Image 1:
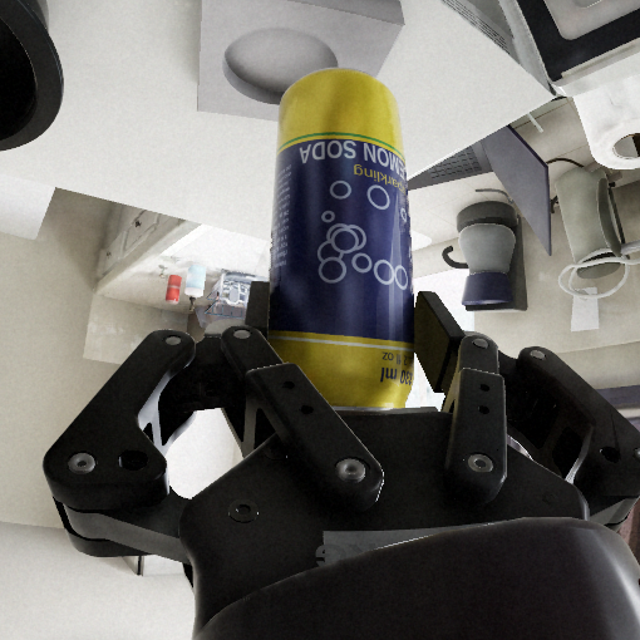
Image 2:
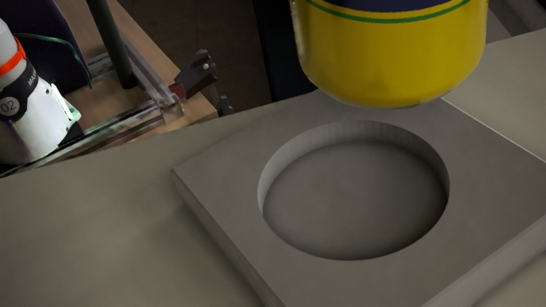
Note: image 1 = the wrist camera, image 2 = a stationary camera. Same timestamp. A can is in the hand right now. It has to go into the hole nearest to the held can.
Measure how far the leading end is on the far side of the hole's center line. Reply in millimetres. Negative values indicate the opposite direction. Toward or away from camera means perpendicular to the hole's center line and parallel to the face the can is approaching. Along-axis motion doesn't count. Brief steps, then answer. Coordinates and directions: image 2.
Image 2: leading end at (389, 63), hole at (351, 182)
Image 1: leading end at (338, 101), hole at (280, 69)
Let g be the gap along the axis, d the offset away from image 2's camera, and s the offset to the right in image 2
s ≈ 14.8 mm
In image 2 it looks 37.9 mm out along the axis: 0.69 g + 0.73 d - 0.04 s = 37.9
In image 1 it looks 13.5 mm out along the axis: 0.72 g - 0.49 d + 0.49 s = 13.5
Solving: g = 27.1 mm, d = 27.1 mm
=> 27.1
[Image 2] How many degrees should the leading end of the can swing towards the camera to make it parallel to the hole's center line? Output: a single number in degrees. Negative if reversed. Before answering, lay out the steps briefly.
If it were straight, the can would be seen about 54° from end-on
It's seen about 56° from end-on
Its rear end leans 56 - 54 = 2° further from the camera, so its leading end points nearer to the camera
=> -2
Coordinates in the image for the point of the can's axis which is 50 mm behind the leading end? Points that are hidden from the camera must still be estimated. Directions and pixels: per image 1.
(340, 188)
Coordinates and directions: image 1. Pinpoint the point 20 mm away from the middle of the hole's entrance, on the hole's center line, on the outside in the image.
(278, 96)
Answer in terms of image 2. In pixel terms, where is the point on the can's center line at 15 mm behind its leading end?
(387, 24)
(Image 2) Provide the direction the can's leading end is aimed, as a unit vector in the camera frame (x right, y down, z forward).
[0.16, 0.73, 0.66]
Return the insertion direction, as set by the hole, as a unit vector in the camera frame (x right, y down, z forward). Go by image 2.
[0.16, 0.72, 0.68]
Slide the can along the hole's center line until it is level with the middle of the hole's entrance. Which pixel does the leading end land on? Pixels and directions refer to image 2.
(391, 125)
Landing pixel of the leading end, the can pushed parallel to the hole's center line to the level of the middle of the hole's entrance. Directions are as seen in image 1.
(337, 63)
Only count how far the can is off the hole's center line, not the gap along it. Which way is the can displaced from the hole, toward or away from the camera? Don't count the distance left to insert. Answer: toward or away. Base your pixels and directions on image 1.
toward
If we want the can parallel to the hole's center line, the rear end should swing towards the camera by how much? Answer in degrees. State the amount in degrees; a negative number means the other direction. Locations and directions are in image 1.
-1
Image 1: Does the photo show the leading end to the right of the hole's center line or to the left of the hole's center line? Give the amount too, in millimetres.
Right, 30.5 mm
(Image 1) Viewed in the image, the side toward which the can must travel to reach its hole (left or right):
Left
